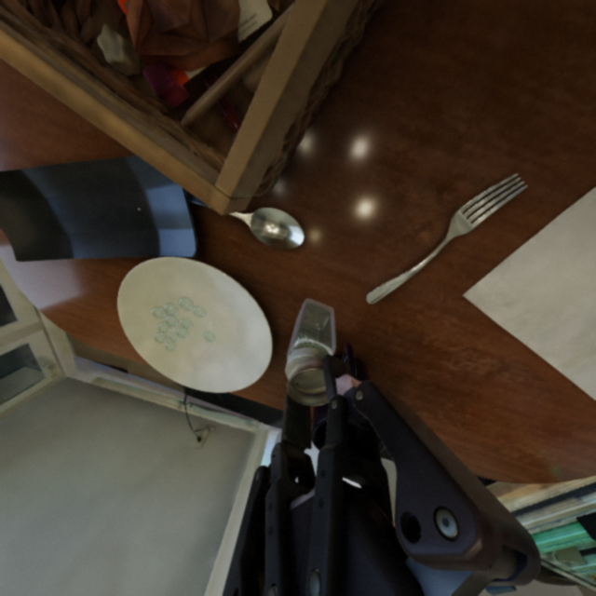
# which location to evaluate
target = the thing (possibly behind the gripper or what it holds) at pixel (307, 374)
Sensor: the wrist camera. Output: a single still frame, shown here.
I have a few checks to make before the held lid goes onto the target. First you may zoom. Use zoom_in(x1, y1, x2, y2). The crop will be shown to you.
zoom_in(260, 300, 370, 410)
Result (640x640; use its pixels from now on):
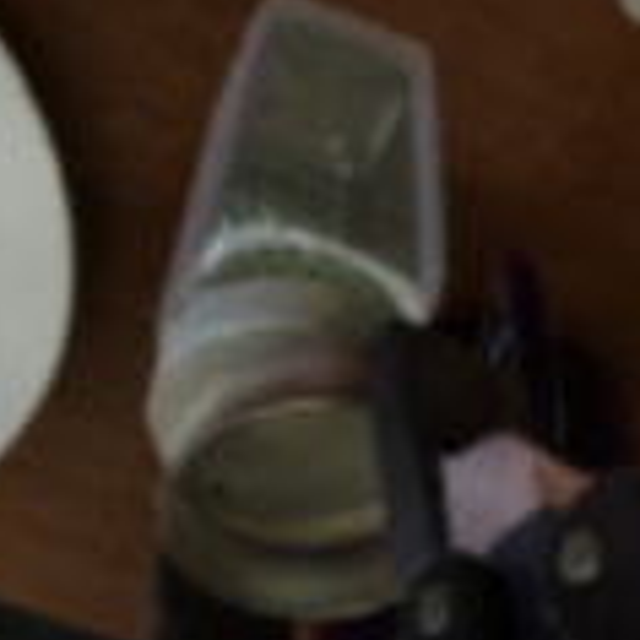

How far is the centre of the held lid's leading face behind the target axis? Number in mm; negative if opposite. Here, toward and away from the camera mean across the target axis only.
-4.5

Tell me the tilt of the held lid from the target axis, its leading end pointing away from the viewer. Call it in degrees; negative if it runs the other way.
-2.2

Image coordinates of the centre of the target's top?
[279, 431]

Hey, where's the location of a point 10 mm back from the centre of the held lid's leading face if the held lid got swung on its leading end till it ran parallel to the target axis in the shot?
[308, 506]

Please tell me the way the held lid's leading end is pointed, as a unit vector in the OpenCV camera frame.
[-0.04, -0.47, 0.88]

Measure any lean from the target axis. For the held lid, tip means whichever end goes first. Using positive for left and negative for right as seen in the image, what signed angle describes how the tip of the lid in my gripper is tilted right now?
10.1°

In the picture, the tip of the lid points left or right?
left

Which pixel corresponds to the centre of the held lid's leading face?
[313, 447]

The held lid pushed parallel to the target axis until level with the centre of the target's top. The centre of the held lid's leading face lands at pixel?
[315, 414]

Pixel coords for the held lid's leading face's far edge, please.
[301, 543]

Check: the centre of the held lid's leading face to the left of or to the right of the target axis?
right
